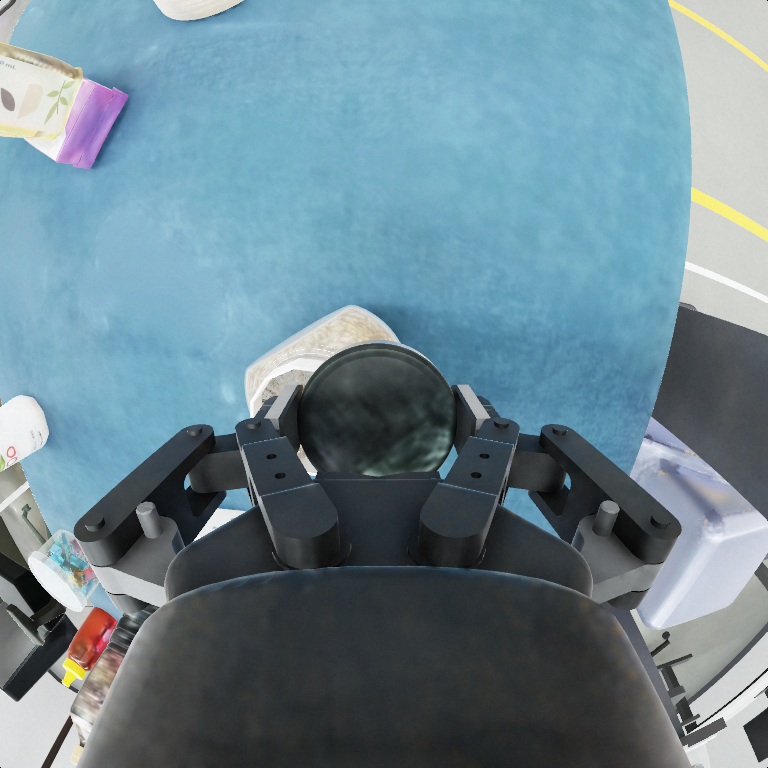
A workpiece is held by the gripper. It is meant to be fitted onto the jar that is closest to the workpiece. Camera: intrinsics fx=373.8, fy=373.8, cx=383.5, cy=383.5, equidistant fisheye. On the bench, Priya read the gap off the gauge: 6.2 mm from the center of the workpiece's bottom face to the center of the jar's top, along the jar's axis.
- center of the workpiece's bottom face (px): (377, 414)
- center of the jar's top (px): (306, 425)
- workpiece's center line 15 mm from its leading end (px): (377, 426)
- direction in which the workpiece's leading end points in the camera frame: [-0.02, -0.22, 0.98]
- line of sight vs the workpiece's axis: 17 degrees
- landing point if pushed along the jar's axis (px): (377, 408)
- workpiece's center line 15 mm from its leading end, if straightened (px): (374, 430)
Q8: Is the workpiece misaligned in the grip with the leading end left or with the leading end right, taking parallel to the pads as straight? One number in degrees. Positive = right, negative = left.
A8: 0
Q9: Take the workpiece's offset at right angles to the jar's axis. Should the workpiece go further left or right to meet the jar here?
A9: left
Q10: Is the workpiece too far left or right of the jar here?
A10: right
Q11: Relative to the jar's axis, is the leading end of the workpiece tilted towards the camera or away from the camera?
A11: away
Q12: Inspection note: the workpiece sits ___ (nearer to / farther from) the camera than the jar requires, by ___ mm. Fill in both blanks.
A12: Nearer to, 20 mm
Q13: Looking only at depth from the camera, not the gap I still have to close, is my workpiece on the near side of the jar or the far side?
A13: It's on the near side.
